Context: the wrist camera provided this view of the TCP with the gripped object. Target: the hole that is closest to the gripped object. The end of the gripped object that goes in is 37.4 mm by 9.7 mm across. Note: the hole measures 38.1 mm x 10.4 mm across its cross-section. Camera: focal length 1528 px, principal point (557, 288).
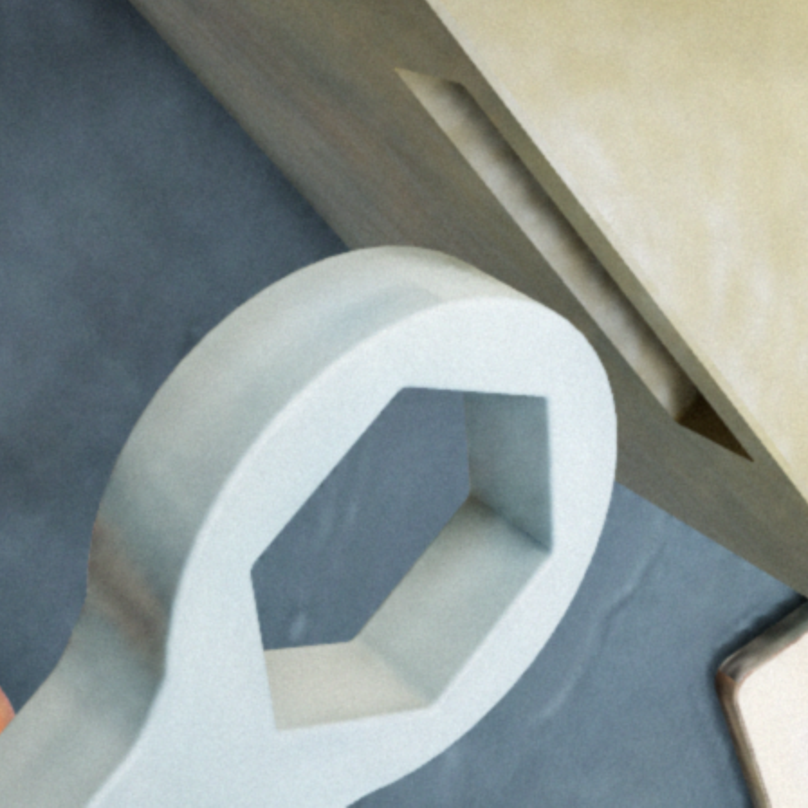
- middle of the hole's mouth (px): (583, 275)
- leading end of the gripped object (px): (543, 317)
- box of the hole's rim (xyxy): [392, 66, 756, 464]
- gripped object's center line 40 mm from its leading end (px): (163, 790)
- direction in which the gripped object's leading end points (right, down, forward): [0.61, -0.76, 0.22]
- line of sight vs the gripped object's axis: 78.2°
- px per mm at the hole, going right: 14.2
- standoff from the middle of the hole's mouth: 4 mm
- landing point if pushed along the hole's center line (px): (582, 276)
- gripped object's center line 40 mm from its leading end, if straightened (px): (126, 757)
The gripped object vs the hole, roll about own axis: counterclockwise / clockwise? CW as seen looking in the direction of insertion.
clockwise
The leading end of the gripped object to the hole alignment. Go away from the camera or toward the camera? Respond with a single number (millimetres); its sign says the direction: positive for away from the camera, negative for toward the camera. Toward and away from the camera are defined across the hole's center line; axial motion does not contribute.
-1
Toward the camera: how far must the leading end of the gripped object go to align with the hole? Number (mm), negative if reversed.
1
